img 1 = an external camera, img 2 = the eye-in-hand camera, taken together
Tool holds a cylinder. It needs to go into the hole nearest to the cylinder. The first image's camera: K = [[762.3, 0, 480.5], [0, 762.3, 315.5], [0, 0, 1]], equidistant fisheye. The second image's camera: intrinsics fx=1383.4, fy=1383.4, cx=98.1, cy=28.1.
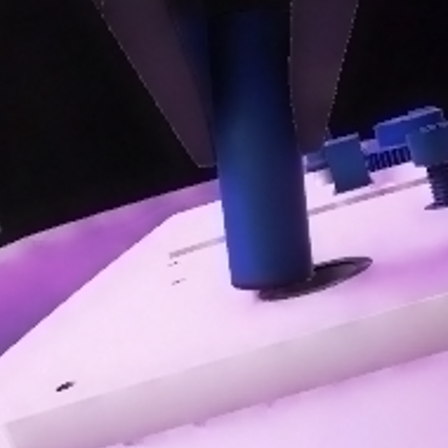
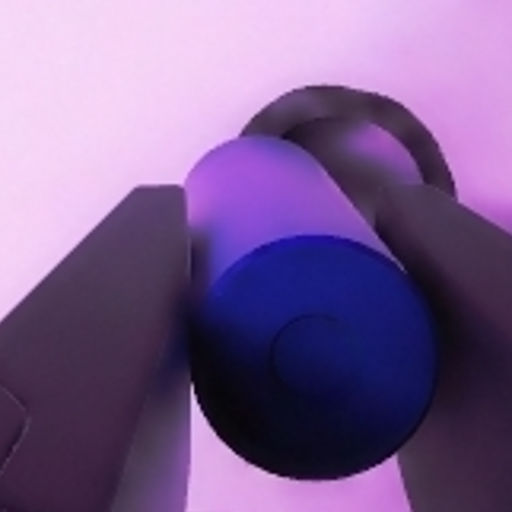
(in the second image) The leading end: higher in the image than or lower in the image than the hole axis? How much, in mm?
lower, 1.3 mm
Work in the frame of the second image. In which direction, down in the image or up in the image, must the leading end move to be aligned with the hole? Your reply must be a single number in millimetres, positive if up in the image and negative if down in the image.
1.3
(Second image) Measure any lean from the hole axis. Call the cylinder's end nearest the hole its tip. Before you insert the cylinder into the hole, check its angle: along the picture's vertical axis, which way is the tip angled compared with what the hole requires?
Down
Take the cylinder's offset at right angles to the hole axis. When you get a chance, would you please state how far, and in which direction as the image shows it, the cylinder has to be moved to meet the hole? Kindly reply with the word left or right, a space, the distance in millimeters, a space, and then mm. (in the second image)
right 7.6 mm
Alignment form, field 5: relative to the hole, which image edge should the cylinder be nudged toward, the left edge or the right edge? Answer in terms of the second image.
Right edge
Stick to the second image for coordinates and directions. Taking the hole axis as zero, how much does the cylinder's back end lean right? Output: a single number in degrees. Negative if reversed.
10.4
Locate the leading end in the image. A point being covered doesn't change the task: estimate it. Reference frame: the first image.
[272, 281]
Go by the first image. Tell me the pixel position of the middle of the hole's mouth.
[314, 277]
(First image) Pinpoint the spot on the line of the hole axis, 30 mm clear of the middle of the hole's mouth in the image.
[269, 121]
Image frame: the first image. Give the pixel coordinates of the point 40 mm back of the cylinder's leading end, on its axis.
[252, 64]
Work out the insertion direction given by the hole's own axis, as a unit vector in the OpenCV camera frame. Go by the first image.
[0.23, 0.92, 0.32]
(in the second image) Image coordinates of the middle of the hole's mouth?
[337, 200]
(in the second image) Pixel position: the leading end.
[257, 214]
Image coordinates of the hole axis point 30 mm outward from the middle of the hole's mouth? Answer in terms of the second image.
[316, 292]
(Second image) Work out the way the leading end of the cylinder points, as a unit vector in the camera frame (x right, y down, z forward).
[0.04, -0.05, 1.00]
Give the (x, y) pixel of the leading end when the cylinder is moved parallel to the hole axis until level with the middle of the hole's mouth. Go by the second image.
[259, 209]
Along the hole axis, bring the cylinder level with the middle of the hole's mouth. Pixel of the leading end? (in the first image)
[275, 290]
